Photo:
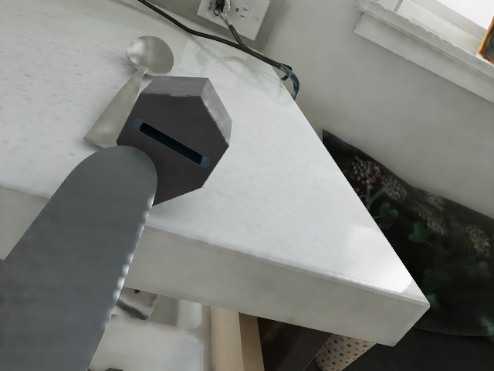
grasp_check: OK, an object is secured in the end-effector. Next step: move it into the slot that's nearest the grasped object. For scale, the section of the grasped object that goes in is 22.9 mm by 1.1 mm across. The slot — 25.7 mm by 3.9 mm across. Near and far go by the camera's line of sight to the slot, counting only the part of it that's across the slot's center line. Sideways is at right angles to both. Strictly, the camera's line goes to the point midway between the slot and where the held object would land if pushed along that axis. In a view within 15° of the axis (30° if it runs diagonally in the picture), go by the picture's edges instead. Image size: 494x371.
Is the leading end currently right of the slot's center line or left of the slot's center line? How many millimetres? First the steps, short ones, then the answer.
Leading end at [133, 148], slot at [172, 144]
Gap along the axis ≈ 15.5 mm
Pushed straight in, it lands at [145, 131]
Its miss has a component of 29.8 px left
Scale that way ≈ 2.84 px/mm
Offset = 29.8 / 2.84 = 10.5 mm
Final answer: 10.5 mm left

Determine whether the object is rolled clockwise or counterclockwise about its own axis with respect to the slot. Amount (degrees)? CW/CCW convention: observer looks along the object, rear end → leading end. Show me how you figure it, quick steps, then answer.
Across its leading end, its midline runs from [120, 144] to [146, 152]
Matched to the slot, that would run from [121, 141] to [145, 154]
So it's rolled about 14° counterclockwise
Final answer: 14° counterclockwise
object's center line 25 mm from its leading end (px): [108, 192]
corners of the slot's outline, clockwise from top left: [142, 121], [205, 157], [200, 165], [138, 130]
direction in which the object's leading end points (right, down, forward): [0.01, -0.56, 0.83]
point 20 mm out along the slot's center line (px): [161, 167]
